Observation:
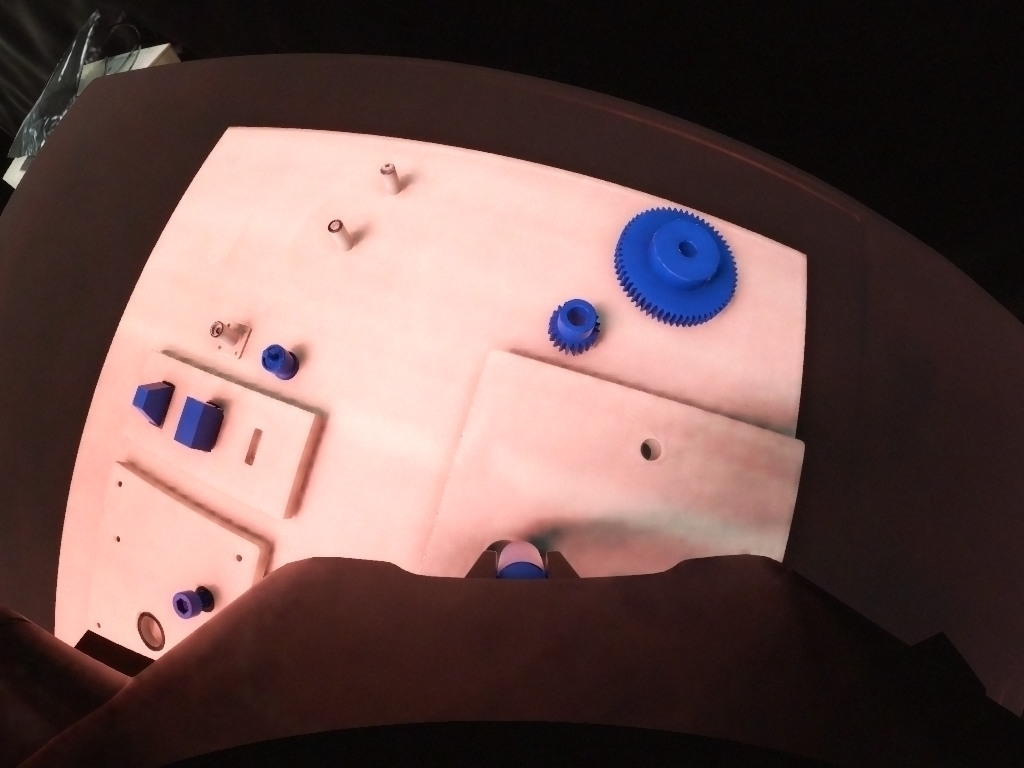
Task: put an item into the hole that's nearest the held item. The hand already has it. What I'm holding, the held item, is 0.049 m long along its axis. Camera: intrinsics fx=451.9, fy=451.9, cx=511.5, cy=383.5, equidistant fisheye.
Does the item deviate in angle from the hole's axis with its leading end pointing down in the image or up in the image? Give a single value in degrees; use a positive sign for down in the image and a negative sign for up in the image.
0

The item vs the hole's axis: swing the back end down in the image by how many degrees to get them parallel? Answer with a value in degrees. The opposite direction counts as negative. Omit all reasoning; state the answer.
0

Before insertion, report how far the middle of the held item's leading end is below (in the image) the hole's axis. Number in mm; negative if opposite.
-0.5

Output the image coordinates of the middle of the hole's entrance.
(504, 561)

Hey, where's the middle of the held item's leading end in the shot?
(520, 560)

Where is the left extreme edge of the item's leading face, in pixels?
(499, 560)

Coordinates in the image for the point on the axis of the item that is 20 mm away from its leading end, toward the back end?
(520, 570)

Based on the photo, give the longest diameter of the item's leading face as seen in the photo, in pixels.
41

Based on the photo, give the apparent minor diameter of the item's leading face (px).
39

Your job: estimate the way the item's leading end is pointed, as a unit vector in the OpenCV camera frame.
[0.01, 0.22, 0.97]

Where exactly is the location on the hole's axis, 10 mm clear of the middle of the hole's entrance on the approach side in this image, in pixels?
(504, 565)

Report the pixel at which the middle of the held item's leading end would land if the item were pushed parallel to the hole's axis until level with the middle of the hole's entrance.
(520, 560)
